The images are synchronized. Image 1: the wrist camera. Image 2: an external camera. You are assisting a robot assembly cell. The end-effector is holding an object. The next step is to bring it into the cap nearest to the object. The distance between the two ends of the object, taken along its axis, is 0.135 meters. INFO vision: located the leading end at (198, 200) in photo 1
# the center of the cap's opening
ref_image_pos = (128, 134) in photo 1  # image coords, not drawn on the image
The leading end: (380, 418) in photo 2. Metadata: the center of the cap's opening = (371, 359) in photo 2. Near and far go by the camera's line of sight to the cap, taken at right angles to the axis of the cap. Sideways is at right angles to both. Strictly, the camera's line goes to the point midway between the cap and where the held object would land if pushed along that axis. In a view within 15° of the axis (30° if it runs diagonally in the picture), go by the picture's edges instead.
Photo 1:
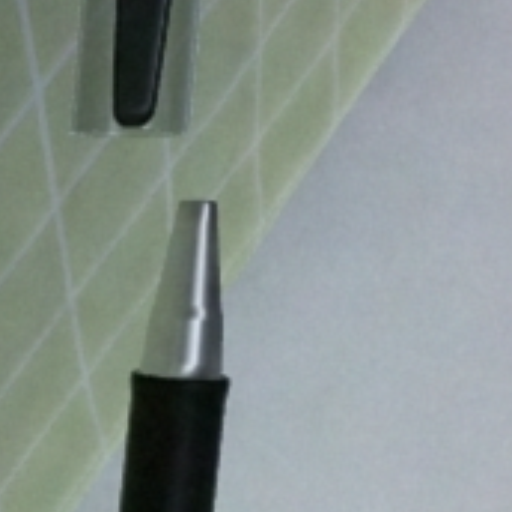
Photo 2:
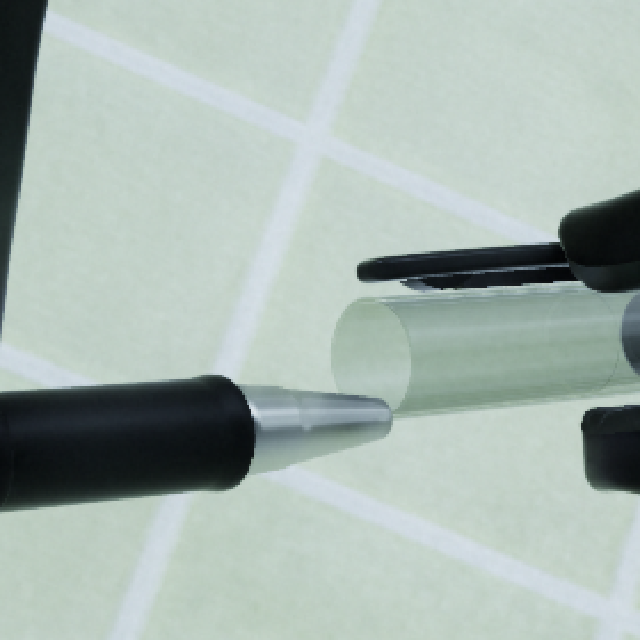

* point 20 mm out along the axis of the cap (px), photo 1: (107, 367)
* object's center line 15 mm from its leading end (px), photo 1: (180, 369)
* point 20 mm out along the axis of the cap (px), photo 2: (166, 376)
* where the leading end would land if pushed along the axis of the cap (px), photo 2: (433, 413)
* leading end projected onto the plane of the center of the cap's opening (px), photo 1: (204, 137)

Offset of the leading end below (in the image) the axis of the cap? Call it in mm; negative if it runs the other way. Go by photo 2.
+4.5

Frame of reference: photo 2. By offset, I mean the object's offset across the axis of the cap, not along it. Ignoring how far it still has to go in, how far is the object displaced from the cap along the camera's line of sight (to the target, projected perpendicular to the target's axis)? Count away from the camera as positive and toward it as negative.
-6.6 mm

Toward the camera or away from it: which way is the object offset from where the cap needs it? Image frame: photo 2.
Toward

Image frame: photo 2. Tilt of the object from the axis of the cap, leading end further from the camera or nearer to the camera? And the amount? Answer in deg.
0°

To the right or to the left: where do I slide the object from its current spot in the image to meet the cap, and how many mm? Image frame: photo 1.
To the left, 6.2 mm

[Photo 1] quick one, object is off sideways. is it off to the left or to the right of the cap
to the right
